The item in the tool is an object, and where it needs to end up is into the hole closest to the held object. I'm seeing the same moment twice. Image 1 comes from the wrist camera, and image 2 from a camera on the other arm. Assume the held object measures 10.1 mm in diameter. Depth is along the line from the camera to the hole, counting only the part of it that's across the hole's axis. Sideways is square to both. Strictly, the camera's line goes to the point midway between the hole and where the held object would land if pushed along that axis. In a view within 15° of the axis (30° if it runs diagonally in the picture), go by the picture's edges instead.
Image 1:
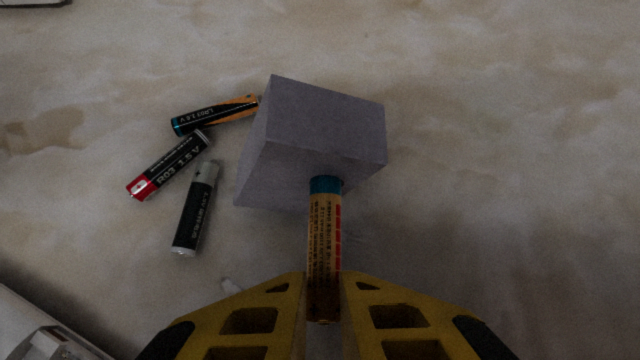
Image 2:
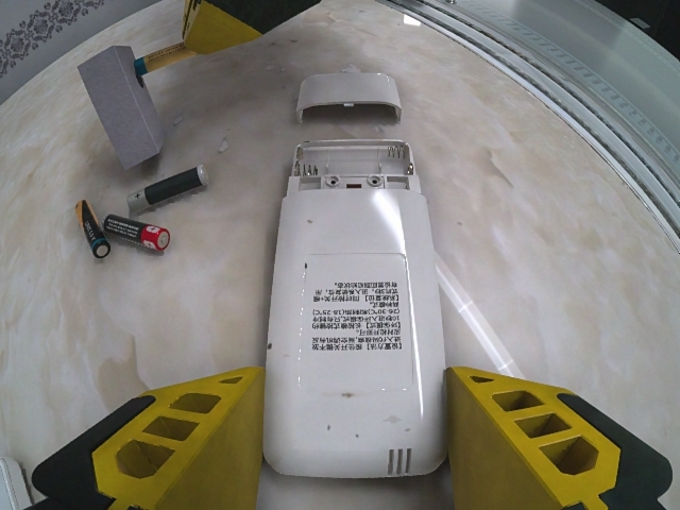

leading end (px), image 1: (325, 178)
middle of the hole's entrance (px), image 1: (326, 183)
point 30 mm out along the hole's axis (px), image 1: (325, 274)
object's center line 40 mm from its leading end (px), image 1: (323, 311)
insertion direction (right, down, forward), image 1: [0.02, -0.92, 0.38]
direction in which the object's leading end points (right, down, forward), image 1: [0.02, -0.95, 0.30]
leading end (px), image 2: (135, 68)
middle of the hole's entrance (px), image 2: (139, 78)
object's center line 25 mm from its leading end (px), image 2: (178, 52)
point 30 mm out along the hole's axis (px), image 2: (188, 56)
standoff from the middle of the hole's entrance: 0.8 mm
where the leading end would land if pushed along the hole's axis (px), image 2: (134, 69)
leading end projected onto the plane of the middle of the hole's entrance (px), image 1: (325, 175)

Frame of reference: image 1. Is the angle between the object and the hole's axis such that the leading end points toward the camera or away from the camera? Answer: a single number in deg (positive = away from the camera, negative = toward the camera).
-4.7

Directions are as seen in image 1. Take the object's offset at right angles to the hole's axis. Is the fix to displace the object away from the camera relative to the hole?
Yes

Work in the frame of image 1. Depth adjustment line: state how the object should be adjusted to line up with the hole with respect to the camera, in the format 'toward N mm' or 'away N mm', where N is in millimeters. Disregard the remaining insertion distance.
away 6.8 mm

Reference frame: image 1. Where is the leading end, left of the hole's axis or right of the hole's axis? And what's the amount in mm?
left, 0.4 mm

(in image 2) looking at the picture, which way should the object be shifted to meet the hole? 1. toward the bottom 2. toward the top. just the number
1

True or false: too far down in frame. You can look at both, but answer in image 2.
False
